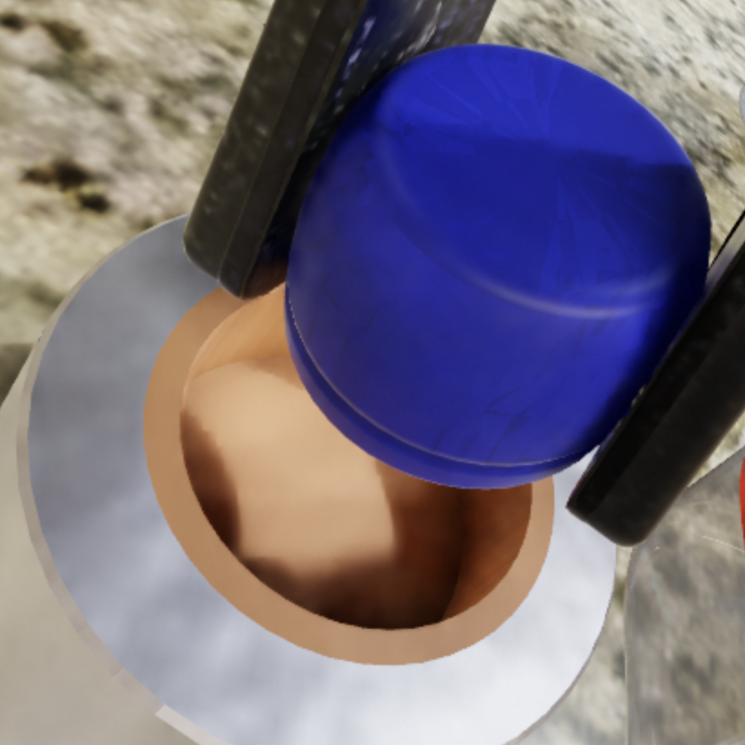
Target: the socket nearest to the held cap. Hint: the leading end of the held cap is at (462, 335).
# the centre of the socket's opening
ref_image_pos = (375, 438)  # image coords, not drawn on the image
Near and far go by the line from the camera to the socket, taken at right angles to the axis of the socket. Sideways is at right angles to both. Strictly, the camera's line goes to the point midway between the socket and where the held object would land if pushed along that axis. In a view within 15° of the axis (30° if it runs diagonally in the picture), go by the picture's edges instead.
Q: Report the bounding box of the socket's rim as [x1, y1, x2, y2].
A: [180, 285, 532, 630]
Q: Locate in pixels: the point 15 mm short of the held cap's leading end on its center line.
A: (519, 225)
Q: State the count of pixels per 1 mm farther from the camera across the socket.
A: 8.7
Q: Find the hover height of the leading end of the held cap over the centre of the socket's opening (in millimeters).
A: 14.8
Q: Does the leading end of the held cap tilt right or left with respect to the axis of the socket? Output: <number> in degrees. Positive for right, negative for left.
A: 10
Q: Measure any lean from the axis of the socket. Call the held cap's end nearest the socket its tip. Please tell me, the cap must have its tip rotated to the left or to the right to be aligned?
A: To the left.
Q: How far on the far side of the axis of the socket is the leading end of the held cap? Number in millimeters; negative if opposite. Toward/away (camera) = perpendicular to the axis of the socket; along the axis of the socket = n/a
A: 1.9
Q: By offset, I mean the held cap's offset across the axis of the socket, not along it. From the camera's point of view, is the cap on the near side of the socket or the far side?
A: The far side.
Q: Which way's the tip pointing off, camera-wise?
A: Away from the camera.
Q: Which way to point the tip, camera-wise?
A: Toward the camera.
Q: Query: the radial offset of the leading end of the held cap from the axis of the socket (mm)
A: 2.0
